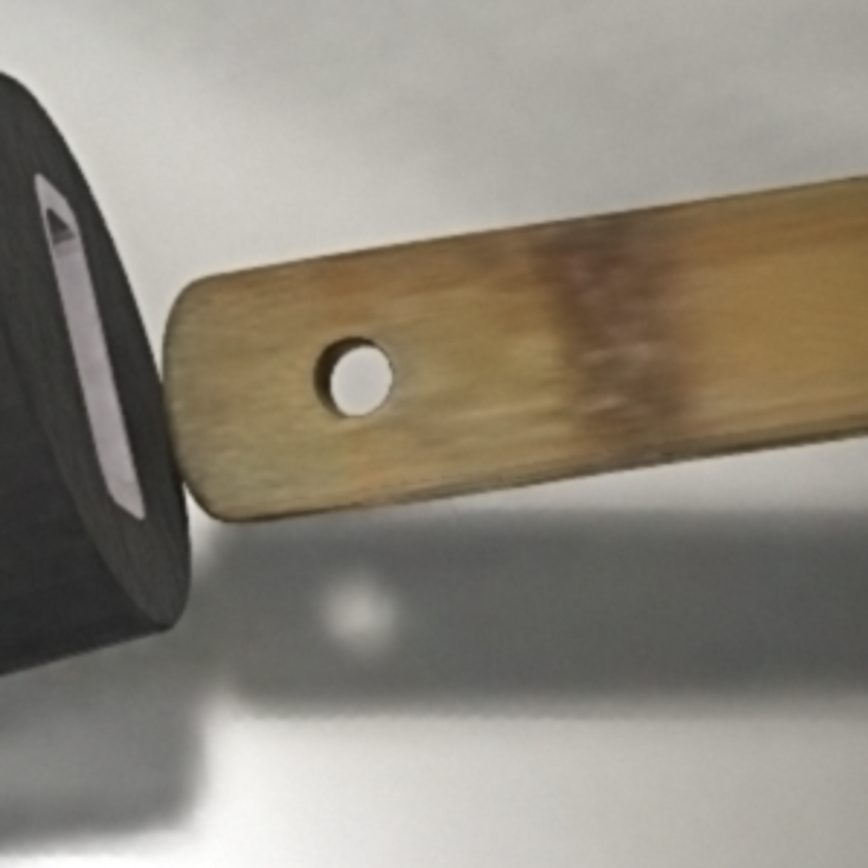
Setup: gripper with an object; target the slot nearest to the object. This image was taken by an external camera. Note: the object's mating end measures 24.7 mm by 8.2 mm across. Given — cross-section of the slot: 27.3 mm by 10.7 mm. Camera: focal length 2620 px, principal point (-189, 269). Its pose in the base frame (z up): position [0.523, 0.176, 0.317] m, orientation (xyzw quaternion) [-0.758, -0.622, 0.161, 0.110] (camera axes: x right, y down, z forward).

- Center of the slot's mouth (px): (89, 344)
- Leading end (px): (169, 409)
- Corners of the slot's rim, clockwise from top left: (42, 200), (76, 234), (136, 489), (103, 464)
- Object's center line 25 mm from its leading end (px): (419, 373)
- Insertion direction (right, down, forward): [-0.90, 0.30, 0.31]
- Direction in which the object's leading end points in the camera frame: [-0.92, 0.16, 0.36]
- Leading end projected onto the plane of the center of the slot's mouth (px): (137, 419)
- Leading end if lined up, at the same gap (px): (121, 334)

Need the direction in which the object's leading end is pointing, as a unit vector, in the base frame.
[-0.15, -0.94, -0.29]

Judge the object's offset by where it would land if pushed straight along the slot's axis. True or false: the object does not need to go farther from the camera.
True

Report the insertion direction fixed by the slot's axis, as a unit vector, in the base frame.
[0.00, -0.95, -0.30]

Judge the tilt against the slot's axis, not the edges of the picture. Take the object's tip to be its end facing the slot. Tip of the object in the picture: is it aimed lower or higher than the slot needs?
higher

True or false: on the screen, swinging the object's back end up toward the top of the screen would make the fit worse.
False

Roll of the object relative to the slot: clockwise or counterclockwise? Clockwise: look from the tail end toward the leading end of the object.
Counterclockwise

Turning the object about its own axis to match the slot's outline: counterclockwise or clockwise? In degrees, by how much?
10° clockwise

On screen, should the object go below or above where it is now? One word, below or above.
above

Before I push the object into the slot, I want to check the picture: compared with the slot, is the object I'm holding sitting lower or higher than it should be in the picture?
lower

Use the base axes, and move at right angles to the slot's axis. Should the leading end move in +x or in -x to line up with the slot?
-x

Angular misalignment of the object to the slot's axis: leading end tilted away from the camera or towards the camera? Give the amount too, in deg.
3° away
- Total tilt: 9°
